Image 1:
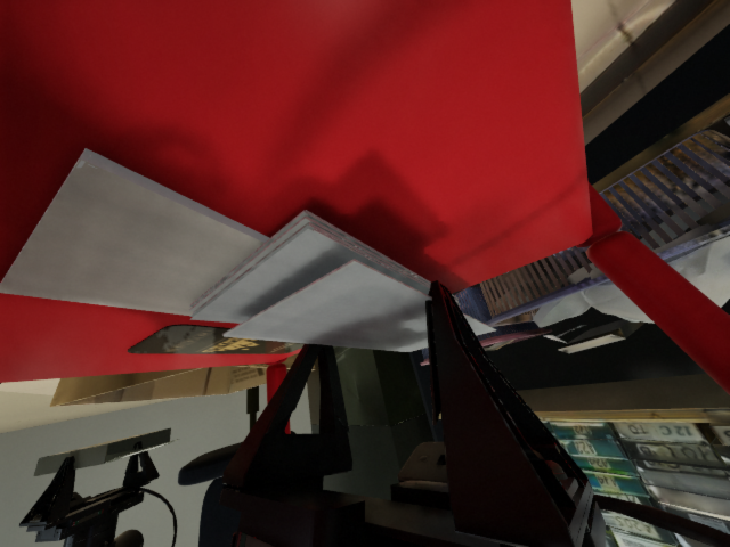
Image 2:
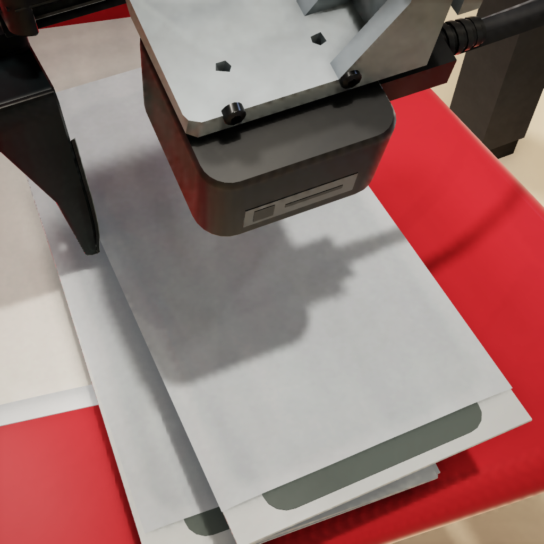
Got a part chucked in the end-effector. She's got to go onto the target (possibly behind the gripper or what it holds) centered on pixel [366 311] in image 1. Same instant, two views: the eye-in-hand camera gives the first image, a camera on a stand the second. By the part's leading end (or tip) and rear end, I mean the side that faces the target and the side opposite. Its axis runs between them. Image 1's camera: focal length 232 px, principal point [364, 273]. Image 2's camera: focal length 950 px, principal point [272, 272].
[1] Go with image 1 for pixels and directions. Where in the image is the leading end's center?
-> [397, 331]

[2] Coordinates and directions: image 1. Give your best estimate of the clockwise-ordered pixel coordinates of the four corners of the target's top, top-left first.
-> [188, 321], [308, 229], [461, 306], [382, 335]

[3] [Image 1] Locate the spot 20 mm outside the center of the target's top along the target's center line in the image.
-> [372, 341]

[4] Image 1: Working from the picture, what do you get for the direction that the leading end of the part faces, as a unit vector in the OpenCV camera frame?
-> [-0.13, -0.88, 0.46]

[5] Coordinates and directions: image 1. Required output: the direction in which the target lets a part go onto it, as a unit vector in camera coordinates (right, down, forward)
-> [-0.21, -0.87, 0.44]

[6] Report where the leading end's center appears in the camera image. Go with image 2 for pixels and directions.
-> [250, 238]

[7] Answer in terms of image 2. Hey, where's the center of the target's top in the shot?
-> [195, 259]

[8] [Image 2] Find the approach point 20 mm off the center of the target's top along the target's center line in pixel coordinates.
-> [195, 220]

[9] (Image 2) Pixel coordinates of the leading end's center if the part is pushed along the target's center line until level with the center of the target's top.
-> [247, 271]

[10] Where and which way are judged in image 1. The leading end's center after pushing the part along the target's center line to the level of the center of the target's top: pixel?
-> [390, 306]

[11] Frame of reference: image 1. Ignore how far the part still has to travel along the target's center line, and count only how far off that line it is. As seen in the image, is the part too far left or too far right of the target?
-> Too far right

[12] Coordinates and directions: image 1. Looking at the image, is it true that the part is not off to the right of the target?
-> No

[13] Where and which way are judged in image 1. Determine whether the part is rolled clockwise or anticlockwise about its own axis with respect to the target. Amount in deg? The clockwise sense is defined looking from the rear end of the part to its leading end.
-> Anticlockwise, 3°

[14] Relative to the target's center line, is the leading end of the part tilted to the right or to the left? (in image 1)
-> Right

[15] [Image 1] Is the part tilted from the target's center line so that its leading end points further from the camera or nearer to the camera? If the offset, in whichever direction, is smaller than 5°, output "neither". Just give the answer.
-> neither

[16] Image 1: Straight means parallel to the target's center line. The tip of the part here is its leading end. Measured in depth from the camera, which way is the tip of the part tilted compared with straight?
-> Away from the camera

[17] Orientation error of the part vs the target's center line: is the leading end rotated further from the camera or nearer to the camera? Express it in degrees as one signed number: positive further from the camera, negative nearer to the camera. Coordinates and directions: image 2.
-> -3

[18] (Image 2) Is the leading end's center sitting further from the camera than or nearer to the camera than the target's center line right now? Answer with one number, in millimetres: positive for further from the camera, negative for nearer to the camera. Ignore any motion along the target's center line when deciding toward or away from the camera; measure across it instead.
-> -4
